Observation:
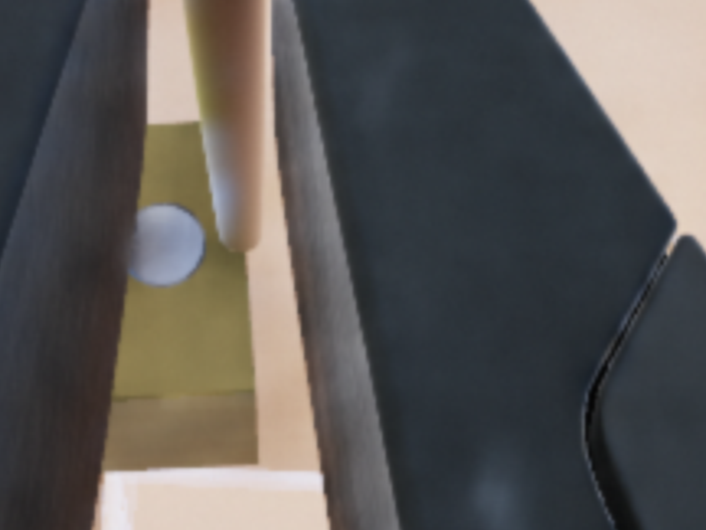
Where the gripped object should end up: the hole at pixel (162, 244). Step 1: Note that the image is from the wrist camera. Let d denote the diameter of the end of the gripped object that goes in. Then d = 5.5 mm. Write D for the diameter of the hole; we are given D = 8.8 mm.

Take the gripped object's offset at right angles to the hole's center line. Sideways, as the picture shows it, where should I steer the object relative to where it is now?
Further left

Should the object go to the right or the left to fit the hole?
It should go to the left.

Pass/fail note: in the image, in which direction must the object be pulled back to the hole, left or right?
Left

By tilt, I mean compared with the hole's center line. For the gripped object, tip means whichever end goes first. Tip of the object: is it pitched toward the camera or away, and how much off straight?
Away, 4°
